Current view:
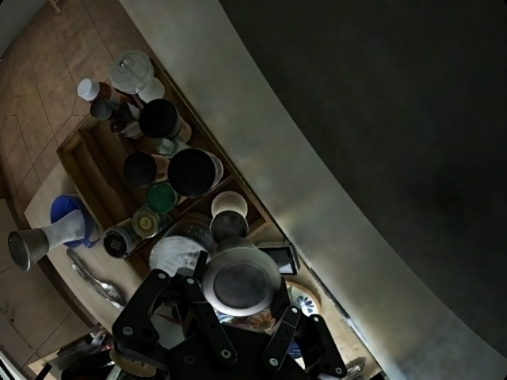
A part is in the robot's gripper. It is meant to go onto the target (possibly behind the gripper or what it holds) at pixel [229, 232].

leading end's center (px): (236, 258)
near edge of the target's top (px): (228, 213)
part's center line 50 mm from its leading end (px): (240, 280)
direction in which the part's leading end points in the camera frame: [-0.14, -0.07, 0.99]
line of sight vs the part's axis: 22 degrees
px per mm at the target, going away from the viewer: 0.8
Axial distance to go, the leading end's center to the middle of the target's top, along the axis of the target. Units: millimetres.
Hard to tell at this size: probably 15 to 41 mm. A closer look would settle it.
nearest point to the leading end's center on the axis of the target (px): (229, 241)
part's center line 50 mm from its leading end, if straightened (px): (238, 282)
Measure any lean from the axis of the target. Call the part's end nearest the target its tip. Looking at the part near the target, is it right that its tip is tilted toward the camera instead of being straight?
No
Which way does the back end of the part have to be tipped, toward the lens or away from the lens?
Away from the lens
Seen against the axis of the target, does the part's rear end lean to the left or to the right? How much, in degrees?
right, 2 degrees
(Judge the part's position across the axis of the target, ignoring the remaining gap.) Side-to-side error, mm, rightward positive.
6.7 mm
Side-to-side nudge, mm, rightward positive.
-6.7 mm
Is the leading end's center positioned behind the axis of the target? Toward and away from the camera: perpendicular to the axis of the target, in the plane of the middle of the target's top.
yes
